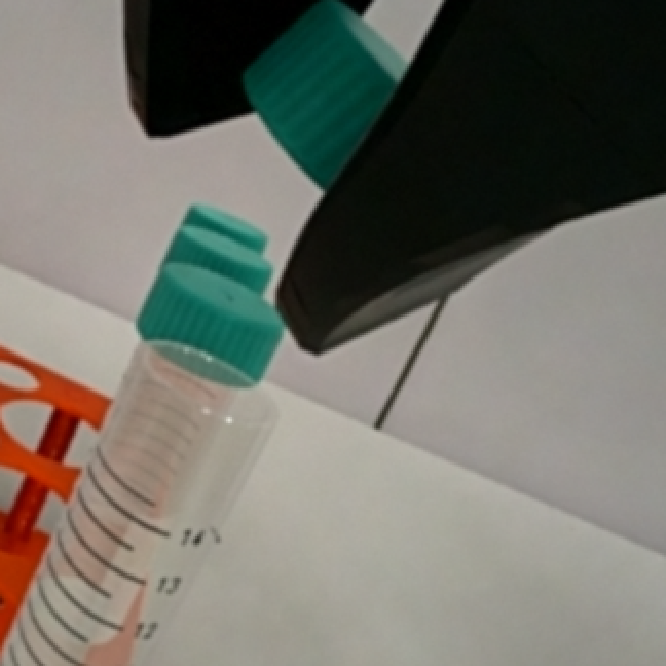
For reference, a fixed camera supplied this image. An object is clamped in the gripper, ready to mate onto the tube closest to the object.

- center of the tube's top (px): [208, 380]
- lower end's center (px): [317, 148]
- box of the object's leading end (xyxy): [241, 70, 392, 232]
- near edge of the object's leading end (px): [297, 167]
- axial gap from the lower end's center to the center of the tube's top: 0.0273 m
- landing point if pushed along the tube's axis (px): [207, 379]
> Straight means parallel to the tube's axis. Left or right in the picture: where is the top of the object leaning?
Right
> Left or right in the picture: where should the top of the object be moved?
Left
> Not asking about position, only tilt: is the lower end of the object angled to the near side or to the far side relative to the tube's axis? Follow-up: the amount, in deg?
far side, 13°
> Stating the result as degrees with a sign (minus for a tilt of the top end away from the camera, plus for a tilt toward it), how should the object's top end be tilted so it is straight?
-13°
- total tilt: 27°
